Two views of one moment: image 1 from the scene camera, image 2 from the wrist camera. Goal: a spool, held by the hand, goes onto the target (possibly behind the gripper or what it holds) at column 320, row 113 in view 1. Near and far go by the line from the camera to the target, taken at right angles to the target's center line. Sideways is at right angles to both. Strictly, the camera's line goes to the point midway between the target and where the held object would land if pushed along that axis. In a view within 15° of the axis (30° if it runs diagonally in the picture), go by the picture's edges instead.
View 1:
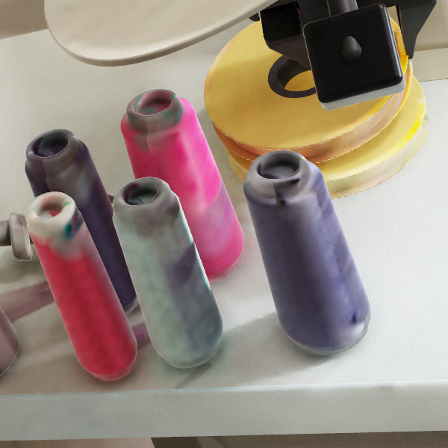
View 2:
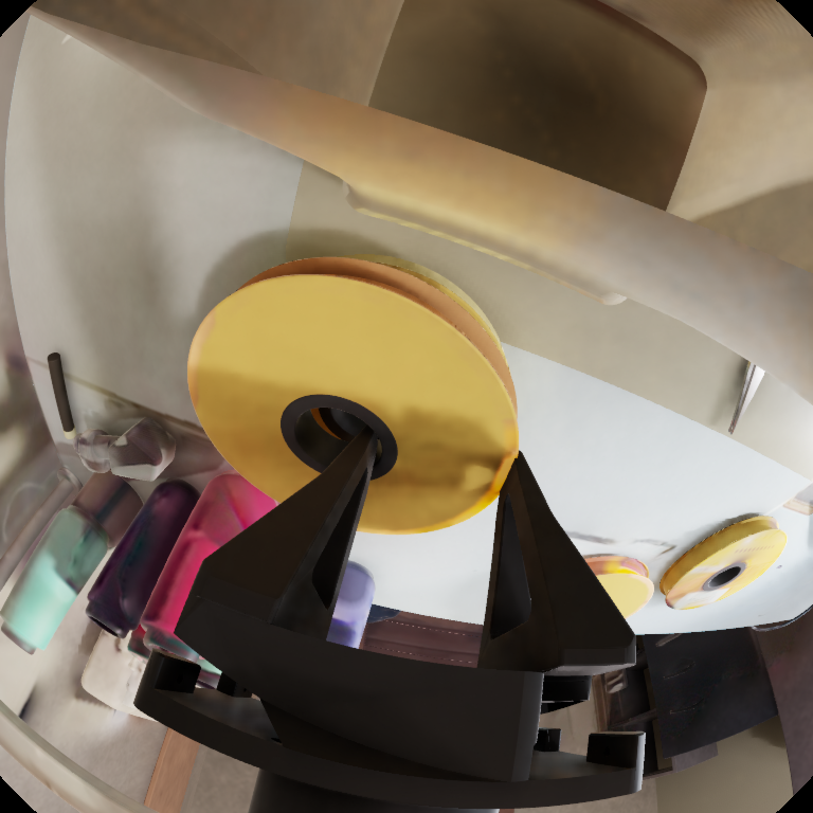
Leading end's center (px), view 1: [309, 89]
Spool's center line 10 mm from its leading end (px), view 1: [305, 78]
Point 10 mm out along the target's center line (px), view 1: [317, 100]
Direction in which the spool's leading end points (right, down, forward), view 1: [0.36, 0.59, 0.72]
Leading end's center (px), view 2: [350, 413]
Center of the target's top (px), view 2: [365, 409]
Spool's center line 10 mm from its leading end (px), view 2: [341, 432]
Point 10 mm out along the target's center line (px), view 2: [360, 423]
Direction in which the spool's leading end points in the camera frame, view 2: [0.18, -0.65, 0.74]
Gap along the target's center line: 14.0 mm
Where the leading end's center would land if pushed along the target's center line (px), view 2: [357, 394]
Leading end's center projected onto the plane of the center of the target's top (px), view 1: [313, 108]
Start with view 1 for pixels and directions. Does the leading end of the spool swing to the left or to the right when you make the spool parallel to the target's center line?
Left
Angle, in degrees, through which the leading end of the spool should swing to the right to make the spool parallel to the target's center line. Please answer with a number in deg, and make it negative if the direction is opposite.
-4
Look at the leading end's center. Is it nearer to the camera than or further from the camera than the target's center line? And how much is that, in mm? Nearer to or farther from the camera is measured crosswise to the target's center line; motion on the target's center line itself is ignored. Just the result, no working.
7.1 mm further
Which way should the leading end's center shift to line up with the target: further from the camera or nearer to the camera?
Nearer
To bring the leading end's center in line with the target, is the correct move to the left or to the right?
Right
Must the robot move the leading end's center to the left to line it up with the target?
No
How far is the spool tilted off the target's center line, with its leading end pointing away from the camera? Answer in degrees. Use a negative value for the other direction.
7
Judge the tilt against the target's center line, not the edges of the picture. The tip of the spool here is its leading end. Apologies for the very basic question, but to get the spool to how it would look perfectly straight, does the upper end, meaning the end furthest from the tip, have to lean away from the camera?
Yes
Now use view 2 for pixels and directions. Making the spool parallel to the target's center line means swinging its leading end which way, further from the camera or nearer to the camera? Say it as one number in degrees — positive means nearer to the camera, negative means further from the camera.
-8
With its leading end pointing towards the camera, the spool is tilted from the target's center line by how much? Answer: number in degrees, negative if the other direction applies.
8
